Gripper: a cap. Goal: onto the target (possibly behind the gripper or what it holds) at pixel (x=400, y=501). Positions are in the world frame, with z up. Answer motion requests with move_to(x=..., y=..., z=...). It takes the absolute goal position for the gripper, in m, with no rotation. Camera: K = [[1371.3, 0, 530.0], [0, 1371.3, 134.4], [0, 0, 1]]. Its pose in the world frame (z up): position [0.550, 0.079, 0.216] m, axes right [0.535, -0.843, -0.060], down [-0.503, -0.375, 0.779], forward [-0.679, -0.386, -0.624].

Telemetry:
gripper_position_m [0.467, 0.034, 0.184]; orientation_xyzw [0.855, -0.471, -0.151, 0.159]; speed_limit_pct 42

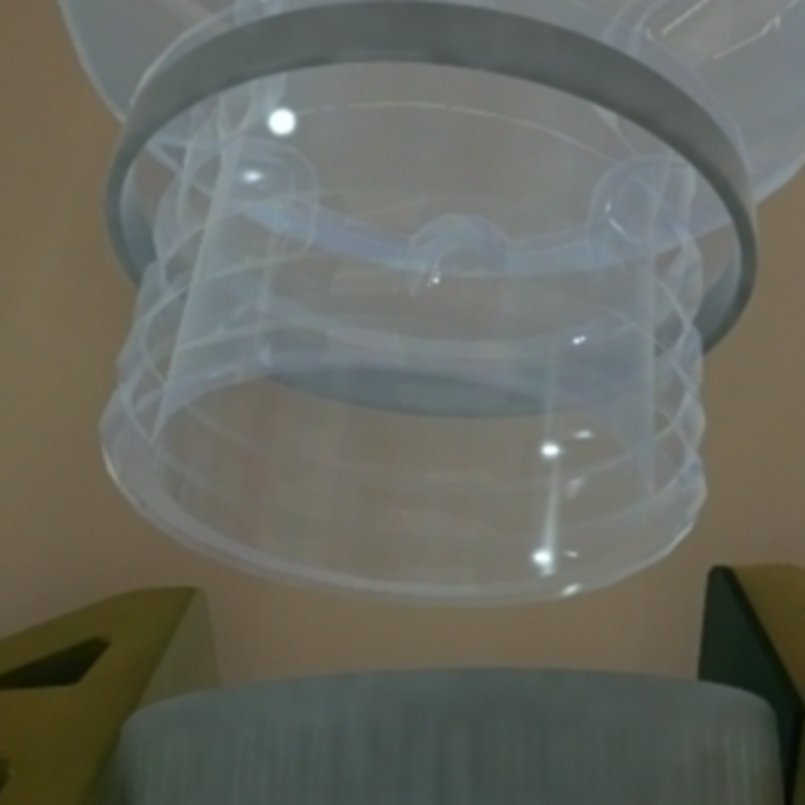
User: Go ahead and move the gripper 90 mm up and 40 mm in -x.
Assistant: move_to(x=0.427, y=0.034, z=0.274)
